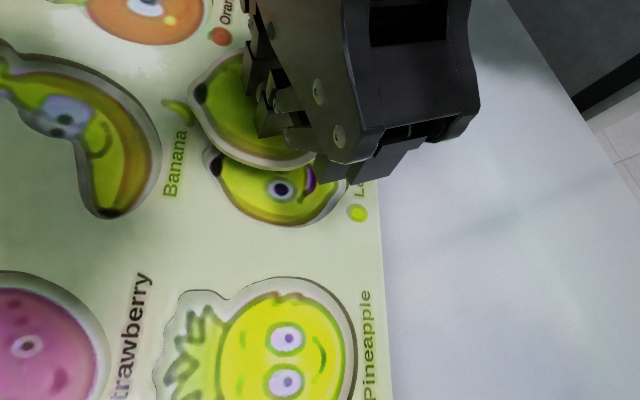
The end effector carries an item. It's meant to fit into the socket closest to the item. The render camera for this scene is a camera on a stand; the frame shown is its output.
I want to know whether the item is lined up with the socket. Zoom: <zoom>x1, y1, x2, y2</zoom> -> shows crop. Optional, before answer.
<zoom>30, 0, 390, 360</zoom>
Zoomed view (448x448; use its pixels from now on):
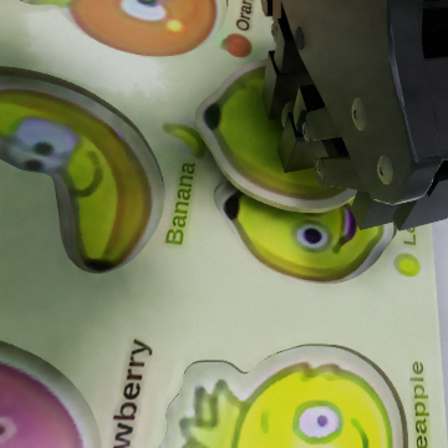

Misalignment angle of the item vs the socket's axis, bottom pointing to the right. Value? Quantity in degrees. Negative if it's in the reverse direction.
1

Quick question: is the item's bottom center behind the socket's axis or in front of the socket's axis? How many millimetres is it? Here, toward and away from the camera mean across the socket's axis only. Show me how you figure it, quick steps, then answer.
Bottom at (298, 136), socket at (312, 207)
Gap along the axis ≈ 11.2 mm
Pushed straight in, it lands at (290, 156)
Its miss has a component of 35.8 px away from the viewer
Scale that way ≈ 2.62 px/mm
Offset = 35.8 / 2.62 = 13.7 mm
Answer: Behind, 13.7 mm

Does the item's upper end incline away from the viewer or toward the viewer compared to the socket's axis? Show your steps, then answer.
Bottom at (298, 136)
10 mm back along its center line: (303, 119)
If it were straight, that would be at (306, 115)
The difference has a component of 4.4 px toward the viewer
At about 2.74 px/mm, that's 4.4 / 2.74 = 1.6 mm
Its upper end leans asin(1.6 / 10) = 9° that way, so its bottom points away from the viewer
Answer: Toward
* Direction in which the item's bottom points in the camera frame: [-0.29, 0.24, 0.93]
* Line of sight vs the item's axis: 29 degrees
